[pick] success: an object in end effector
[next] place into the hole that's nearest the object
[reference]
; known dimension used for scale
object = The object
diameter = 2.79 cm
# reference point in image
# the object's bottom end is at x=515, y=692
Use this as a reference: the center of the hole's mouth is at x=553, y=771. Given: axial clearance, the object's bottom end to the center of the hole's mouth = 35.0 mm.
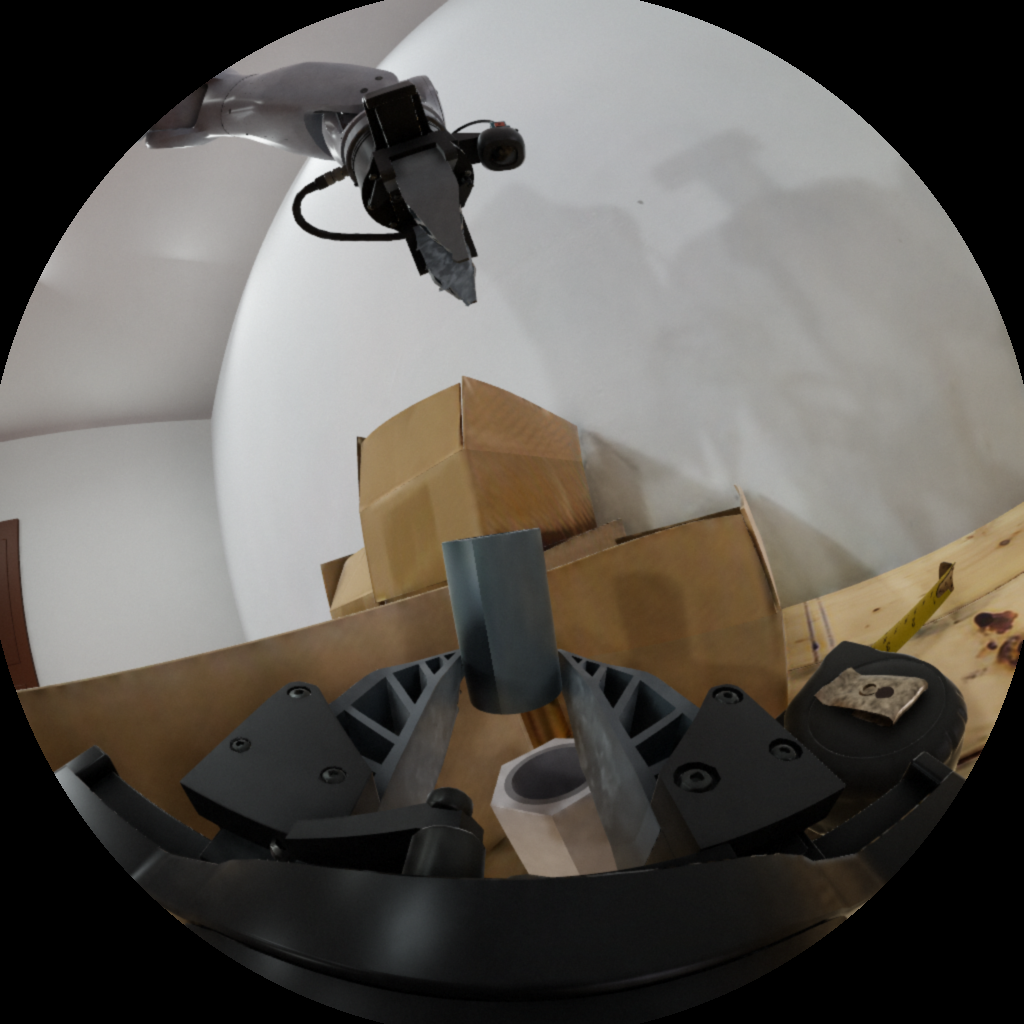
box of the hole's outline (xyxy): [511, 747, 596, 799]
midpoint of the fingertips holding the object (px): x=512, y=655
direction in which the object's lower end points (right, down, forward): [0.15, 0.99, -0.04]
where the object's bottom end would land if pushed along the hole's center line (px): x=550, y=779
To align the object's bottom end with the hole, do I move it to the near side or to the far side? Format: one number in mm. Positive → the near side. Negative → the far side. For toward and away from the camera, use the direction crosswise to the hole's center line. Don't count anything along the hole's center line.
-4.0
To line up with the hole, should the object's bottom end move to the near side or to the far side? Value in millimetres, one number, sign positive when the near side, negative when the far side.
-4.0
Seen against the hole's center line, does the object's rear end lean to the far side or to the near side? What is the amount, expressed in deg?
6° to the near side
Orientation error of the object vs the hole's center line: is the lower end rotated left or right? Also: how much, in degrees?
10° left
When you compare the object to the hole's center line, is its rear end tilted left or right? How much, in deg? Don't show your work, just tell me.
10° right
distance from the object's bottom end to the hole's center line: 4.4 mm
